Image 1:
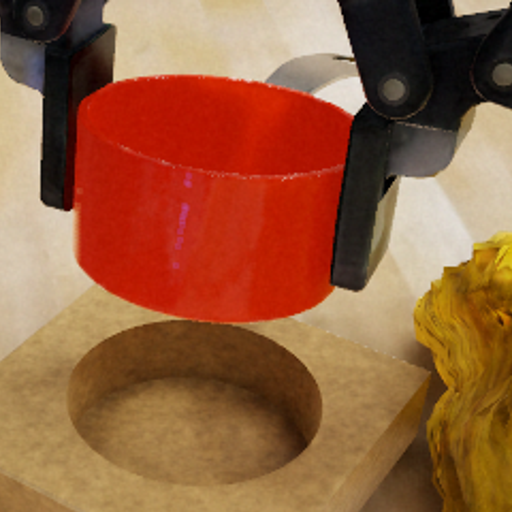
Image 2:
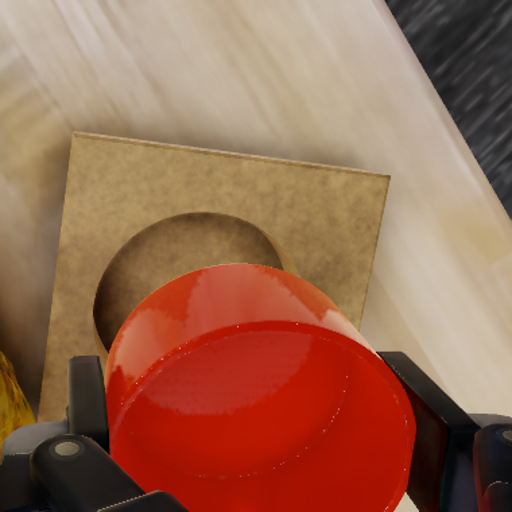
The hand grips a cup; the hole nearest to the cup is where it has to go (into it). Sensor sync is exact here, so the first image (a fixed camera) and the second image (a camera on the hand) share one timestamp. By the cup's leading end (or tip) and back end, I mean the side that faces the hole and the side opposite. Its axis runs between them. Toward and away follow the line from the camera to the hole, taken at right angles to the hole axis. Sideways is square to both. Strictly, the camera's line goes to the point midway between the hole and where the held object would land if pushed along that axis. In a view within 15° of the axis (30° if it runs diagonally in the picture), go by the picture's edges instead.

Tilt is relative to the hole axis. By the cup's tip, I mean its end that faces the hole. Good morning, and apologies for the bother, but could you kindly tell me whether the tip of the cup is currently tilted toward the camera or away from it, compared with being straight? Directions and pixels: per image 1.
Toward

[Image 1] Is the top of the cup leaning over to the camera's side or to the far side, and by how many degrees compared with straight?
To the far side, 9 degrees.

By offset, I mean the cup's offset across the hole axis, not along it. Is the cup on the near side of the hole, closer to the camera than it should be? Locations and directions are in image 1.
No

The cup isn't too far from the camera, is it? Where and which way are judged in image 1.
Yes, it is.

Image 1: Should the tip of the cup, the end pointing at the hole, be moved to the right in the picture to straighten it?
Yes

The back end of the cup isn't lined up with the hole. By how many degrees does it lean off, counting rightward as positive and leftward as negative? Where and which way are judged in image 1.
+4°
